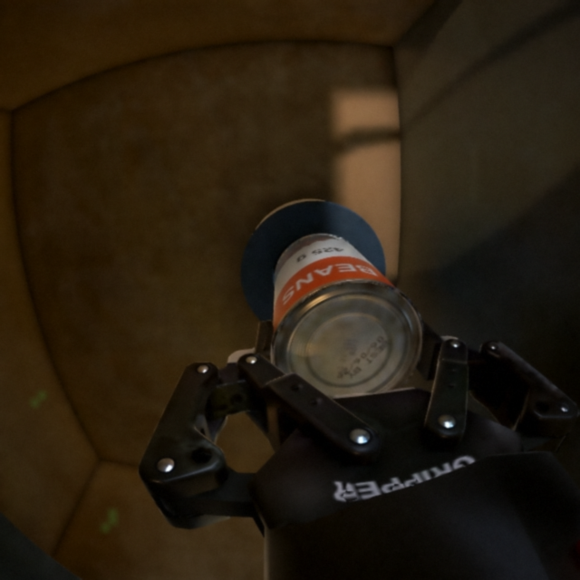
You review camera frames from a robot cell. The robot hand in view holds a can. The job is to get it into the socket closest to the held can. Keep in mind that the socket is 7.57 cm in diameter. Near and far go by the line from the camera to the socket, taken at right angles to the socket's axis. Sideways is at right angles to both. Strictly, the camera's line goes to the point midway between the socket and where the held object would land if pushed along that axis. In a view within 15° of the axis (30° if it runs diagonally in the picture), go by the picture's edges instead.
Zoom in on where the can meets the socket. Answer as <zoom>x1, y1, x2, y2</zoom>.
<zoom>210, 210, 410, 410</zoom>
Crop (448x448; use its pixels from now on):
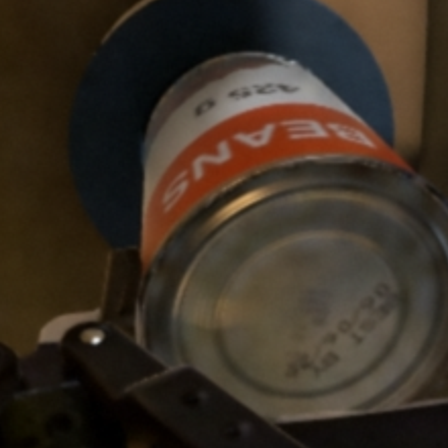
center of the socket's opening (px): (235, 147)
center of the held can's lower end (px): (248, 155)
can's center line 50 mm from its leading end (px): (270, 210)
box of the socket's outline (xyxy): [140, 53, 328, 234]
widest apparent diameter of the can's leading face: 208 px
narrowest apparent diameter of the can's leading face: 195 px
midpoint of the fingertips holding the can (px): (286, 259)
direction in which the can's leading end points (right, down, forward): [-0.03, -0.35, 0.94]
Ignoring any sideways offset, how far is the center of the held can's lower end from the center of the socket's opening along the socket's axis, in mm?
Can't tell exactly from this far: roughly 19 to 47 mm. A closer look would settle it.
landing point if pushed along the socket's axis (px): (239, 135)
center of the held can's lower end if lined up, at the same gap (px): (244, 169)
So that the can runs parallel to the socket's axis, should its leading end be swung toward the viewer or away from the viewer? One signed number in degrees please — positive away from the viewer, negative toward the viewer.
1
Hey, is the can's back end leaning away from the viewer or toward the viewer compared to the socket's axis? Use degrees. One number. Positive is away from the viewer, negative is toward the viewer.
1
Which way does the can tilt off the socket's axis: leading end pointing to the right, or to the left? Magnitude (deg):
right, 1°
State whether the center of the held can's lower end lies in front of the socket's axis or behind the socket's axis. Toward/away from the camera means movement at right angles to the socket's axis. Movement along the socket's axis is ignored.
in front
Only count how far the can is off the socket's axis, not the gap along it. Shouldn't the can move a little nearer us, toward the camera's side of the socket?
No
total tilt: 2°
